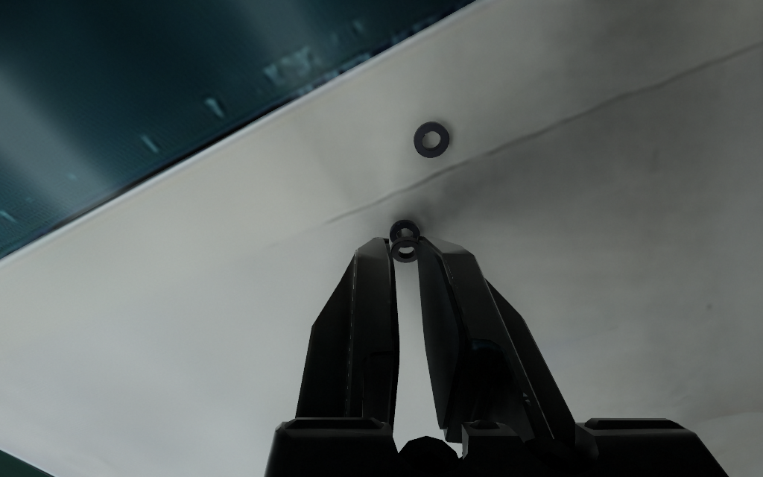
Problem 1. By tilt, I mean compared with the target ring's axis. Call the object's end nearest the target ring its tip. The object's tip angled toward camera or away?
toward

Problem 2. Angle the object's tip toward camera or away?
away

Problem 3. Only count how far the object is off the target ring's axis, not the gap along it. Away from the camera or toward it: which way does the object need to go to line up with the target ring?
toward
